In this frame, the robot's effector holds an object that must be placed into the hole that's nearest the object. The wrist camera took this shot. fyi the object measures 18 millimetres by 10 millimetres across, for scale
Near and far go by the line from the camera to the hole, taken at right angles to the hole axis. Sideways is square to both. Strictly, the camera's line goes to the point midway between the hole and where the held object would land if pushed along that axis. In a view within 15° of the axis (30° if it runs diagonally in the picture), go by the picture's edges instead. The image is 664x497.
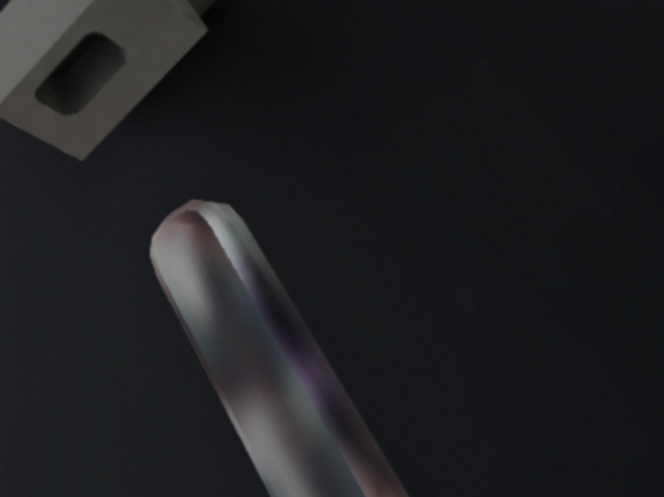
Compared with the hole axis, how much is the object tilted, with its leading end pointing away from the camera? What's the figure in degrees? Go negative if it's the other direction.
-15

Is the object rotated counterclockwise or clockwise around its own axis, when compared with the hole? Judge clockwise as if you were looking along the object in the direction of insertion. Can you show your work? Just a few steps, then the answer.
Across its leading end, its midline runs from [160, 234] to [202, 194]
Matched to the hole, that would run from [158, 234] to [204, 195]
So it's rolled about 8° counterclockwise
Final answer: Counterclockwise

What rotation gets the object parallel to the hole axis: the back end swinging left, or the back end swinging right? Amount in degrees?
1 deg left

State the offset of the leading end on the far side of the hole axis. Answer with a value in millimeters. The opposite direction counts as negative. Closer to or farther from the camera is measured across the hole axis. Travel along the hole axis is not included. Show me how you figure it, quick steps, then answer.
Leading end at [181, 215], hole at [81, 75]
Gap along the axis ≈ 47.5 mm
Pushed straight in, it lands at [105, 72]
Its miss has a component of 8.2 px away from the camera
Scale that way ≈ 3.47 px/mm
Offset = 8.2 / 3.47 = 2.4 mm
Final answer: 2.4

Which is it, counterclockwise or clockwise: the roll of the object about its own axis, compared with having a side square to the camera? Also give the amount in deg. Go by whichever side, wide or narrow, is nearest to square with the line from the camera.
31 deg counterclockwise

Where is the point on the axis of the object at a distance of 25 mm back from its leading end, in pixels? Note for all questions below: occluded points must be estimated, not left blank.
[244, 329]

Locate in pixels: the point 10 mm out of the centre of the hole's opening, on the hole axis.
[94, 101]

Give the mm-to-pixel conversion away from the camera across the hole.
3.5

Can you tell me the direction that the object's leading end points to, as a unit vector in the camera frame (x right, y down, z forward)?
[-0.41, -0.75, 0.52]

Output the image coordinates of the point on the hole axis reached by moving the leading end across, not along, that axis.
[153, 220]

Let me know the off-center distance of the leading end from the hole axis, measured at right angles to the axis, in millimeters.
5.6
